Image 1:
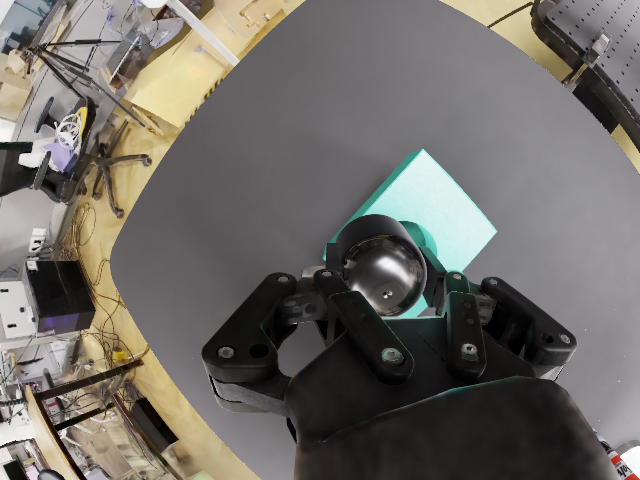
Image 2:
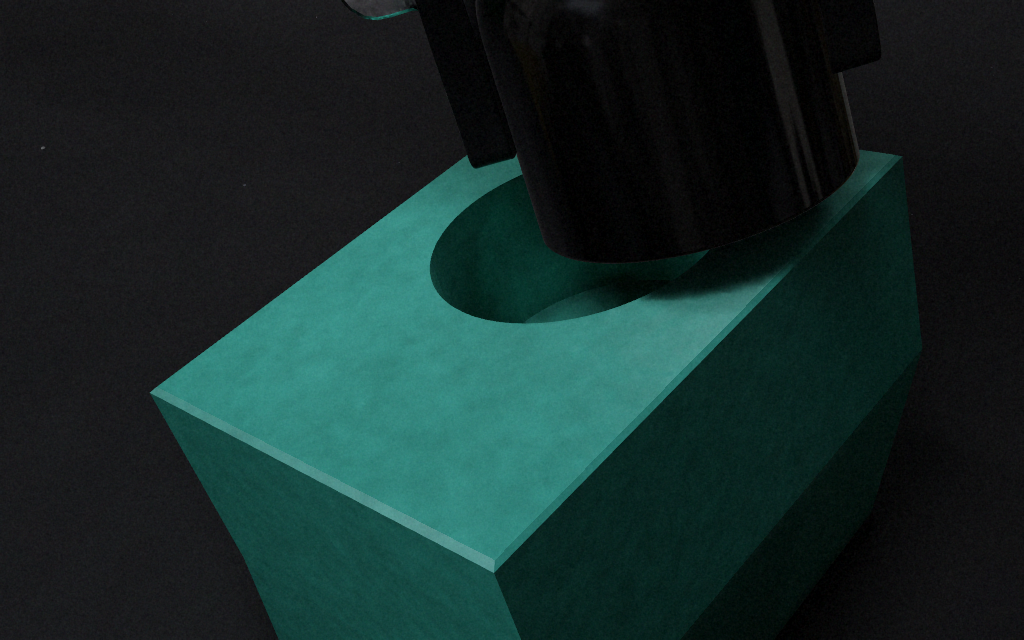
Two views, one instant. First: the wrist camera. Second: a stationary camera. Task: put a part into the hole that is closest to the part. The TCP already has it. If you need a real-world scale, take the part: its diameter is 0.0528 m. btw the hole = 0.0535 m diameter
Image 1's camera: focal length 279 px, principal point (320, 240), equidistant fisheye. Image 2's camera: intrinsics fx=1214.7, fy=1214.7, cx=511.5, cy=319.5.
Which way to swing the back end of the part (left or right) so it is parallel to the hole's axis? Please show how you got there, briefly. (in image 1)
Leading end at (373, 251)
50 mm back along its center line: (386, 292)
If it were straight, that would be at (383, 276)
The difference has a component of 4.4 px right
At about 1.94 px/mm, that's 4.4 / 1.94 = 2.3 mm
Its back end leans asin(2.3 / 50) = 3° that way, so its leading end points left
Final answer: Left
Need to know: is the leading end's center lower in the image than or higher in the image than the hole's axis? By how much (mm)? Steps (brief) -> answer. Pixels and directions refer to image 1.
Leading end at (373, 251), hole at (401, 258)
Gap along the axis ≈ 5.9 mm
Pushed straight in, it lands at (372, 249)
Its miss has a component of 8.7 px up in the image
Scale that way ≈ 1.39 px/mm
Offset = 8.7 / 1.39 = 6.3 mm
Final answer: Higher, 6.3 mm
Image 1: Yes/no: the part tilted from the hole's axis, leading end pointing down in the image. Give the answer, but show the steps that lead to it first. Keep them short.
Leading end at (373, 251)
50 mm back along its center line: (386, 292)
If it were straight, that would be at (383, 276)
The difference has a component of 16.5 px down in the image
At about 1.85 px/mm, that's 16.5 / 1.85 = 8.9 mm
Its back end leans asin(8.9 / 50) = 10° that way, so its leading end points up in the image
Final answer: No
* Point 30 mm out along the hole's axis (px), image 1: (411, 272)
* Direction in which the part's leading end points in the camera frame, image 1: [0.03, -0.38, 0.93]
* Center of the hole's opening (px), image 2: (576, 229)
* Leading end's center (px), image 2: (696, 190)
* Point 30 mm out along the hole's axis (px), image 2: (531, 74)
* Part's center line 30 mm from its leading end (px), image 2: (648, 13)
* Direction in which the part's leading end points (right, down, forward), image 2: [0.30, 0.87, 0.39]
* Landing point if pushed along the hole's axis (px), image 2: (702, 220)
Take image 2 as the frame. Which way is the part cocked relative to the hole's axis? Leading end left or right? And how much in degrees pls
Right, 2°
